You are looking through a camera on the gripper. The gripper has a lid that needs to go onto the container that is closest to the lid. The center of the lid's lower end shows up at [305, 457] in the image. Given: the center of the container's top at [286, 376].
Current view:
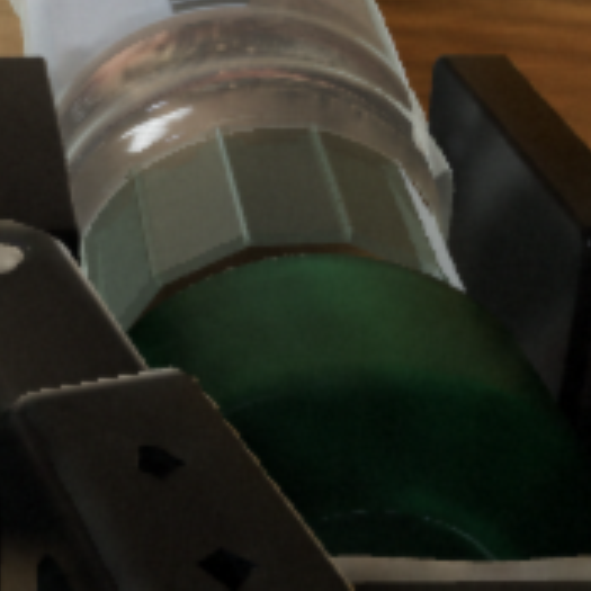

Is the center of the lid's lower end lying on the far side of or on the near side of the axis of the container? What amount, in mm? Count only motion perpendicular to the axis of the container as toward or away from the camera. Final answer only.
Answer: 1.8 mm to the near side
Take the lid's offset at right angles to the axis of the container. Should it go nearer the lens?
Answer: No
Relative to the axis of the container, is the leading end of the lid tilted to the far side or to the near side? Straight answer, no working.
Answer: far side
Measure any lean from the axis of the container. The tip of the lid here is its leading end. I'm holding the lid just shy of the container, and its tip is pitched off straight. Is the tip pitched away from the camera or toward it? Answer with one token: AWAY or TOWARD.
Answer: AWAY
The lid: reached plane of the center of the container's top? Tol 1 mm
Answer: no
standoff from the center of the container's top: 10.5 mm
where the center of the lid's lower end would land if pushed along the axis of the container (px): [280, 363]
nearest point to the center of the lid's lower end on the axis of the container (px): [311, 471]
